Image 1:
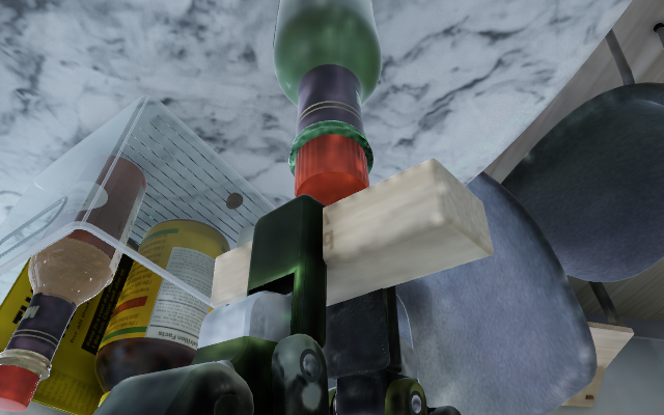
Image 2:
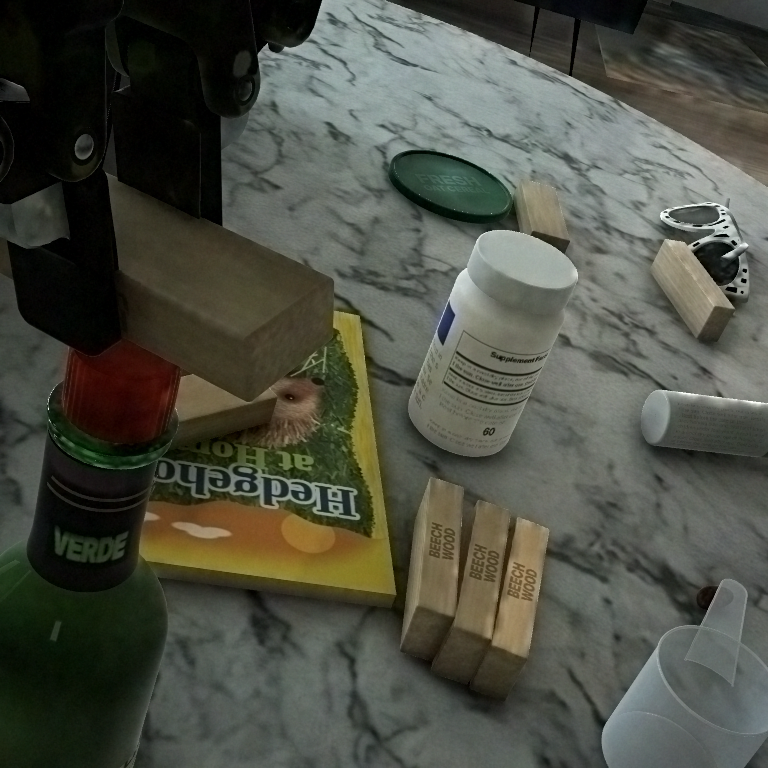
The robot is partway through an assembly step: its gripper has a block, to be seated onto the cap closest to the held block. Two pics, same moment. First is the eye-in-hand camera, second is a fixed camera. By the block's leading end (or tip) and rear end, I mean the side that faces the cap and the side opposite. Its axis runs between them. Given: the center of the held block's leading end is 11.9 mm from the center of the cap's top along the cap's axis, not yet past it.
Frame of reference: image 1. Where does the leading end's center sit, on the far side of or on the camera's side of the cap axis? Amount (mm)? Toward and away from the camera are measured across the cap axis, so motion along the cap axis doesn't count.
Camera's side, 0.4 mm

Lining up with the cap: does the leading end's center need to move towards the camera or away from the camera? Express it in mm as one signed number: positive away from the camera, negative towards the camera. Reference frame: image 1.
0.4

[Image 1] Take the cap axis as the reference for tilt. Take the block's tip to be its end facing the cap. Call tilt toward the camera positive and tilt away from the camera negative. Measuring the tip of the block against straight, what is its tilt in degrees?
+13°

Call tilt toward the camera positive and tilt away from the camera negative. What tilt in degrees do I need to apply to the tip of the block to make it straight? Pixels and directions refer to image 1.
-13°
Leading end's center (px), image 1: (334, 229)
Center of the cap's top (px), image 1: (332, 200)
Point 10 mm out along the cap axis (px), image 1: (332, 225)
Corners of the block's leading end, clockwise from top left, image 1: (214, 255), (430, 150), (481, 197), (275, 278)
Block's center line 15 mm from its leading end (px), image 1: (335, 280)
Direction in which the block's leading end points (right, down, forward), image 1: [-0.02, -0.85, 0.52]
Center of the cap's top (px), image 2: (128, 344)
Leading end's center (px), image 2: (140, 297)
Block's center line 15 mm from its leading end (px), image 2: (135, 233)
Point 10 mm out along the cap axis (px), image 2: (136, 304)
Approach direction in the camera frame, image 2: [-0.29, 0.78, 0.56]
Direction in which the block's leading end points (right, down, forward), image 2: [-0.08, 0.77, 0.64]
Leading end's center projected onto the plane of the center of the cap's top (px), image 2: (130, 346)
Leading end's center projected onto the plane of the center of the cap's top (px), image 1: (333, 199)
